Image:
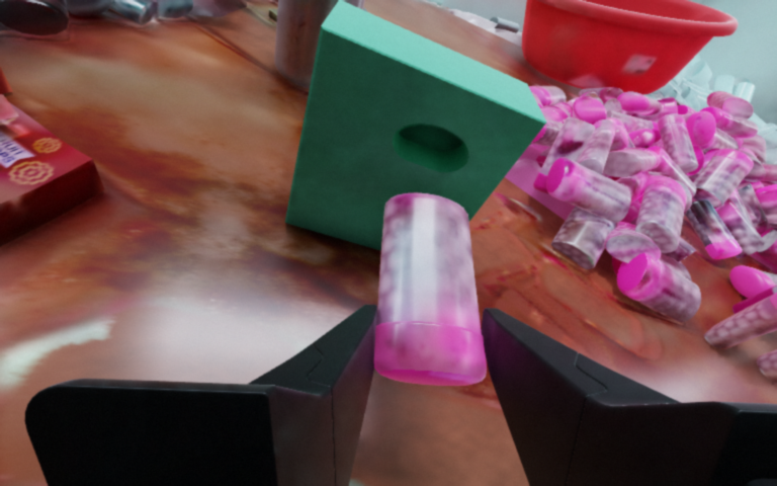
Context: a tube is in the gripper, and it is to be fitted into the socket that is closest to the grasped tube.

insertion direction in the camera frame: [0.07, -0.74, 0.67]
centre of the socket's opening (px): [432, 147]

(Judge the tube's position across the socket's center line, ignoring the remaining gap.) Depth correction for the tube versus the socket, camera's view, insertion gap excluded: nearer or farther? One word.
nearer
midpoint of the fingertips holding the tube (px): [426, 321]
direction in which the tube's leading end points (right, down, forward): [0.04, -0.86, 0.51]
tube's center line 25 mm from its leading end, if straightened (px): [429, 256]
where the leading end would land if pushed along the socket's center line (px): [427, 162]
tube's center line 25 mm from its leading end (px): [429, 264]

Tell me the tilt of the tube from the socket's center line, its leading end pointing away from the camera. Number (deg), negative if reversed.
-12

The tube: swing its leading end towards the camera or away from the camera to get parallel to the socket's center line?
away
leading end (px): [428, 209]
